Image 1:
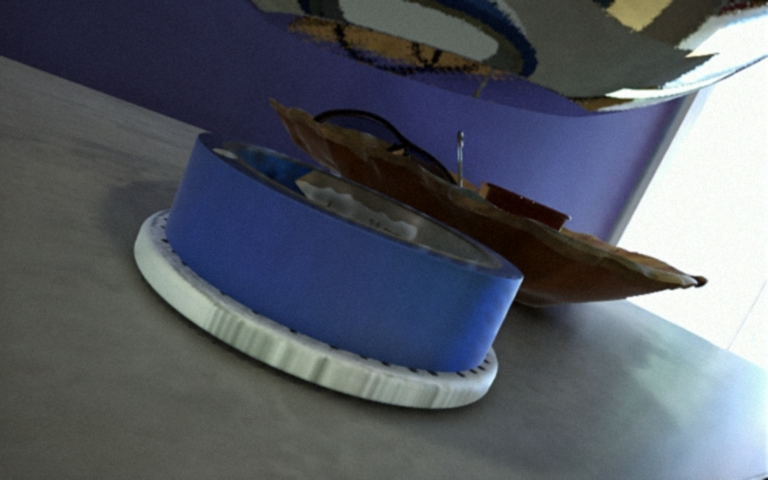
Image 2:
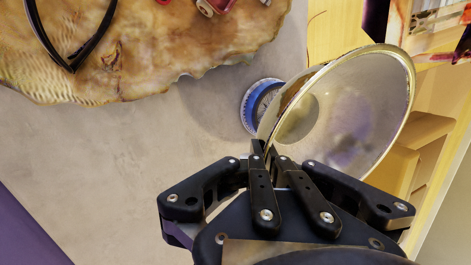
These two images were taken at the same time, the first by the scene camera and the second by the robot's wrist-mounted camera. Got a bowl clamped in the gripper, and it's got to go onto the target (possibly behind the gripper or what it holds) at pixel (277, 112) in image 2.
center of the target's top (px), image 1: (367, 200)
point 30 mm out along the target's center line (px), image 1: (411, 99)
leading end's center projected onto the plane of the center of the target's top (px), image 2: (280, 113)
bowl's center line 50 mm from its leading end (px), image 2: (323, 137)

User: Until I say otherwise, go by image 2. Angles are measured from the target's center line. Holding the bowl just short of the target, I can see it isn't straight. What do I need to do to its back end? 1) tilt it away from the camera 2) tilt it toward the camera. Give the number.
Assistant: 2
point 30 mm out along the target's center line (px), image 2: (290, 117)
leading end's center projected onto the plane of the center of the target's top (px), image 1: (368, 202)
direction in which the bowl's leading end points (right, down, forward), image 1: [-0.28, 0.93, 0.23]

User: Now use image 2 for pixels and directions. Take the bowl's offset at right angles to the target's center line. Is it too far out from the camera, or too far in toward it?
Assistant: Too far out from the camera, 5 mm.

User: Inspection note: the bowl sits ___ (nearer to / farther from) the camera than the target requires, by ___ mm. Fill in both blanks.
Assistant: Farther from, 5 mm

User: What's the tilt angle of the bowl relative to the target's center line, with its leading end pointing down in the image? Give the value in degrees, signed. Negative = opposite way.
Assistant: -7
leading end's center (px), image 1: (424, 70)
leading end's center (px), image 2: (295, 120)
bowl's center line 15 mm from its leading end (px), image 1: (442, 11)

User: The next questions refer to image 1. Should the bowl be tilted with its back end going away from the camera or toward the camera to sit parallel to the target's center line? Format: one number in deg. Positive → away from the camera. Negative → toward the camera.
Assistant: +4

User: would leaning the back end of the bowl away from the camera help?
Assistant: yes
